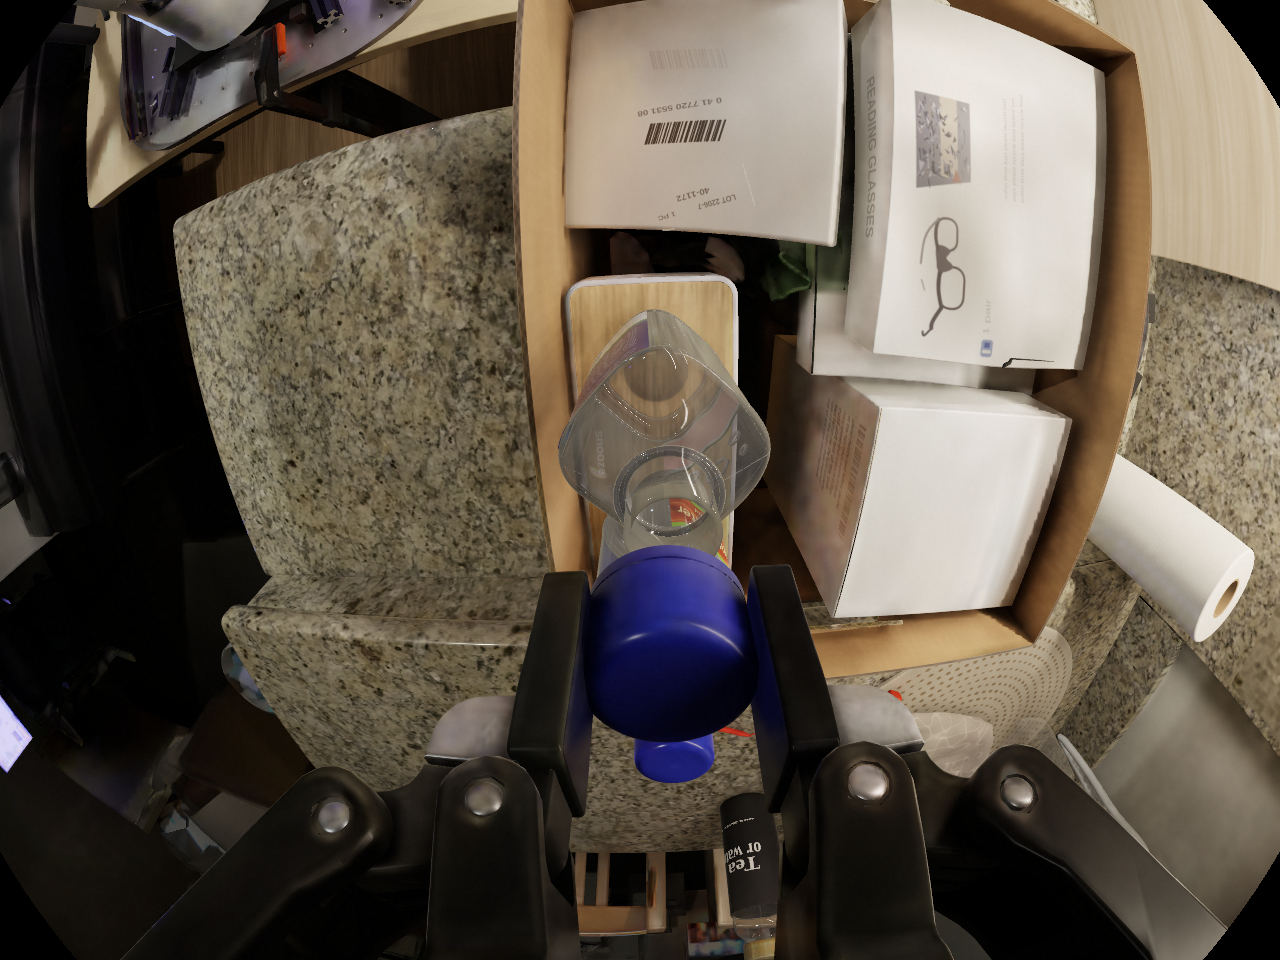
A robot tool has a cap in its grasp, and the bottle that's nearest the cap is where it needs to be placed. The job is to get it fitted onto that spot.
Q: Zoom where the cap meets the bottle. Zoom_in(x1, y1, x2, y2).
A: zoom_in(550, 410, 880, 740)
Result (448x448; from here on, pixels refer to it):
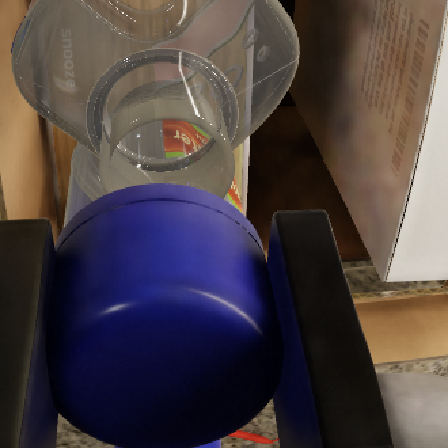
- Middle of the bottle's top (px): (167,171)
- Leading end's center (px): (158,273)
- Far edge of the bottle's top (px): (171,226)
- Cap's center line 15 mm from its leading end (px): (160,347)
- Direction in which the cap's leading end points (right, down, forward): [0.02, -0.41, 0.91]
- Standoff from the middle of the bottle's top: 33 mm
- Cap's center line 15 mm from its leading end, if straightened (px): (162,349)
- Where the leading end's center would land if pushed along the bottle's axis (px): (150,154)

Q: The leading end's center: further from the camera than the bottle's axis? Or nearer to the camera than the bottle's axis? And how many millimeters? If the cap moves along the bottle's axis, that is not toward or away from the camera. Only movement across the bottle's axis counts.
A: 4 mm nearer

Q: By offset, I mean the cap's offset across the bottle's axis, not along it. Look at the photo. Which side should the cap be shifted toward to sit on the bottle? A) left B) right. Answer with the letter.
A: B

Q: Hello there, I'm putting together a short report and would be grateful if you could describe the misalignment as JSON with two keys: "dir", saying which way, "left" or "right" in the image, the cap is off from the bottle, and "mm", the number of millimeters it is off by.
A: {"dir": "left", "mm": 3}

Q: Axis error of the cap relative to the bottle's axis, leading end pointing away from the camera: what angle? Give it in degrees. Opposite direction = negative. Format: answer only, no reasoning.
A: 1.6
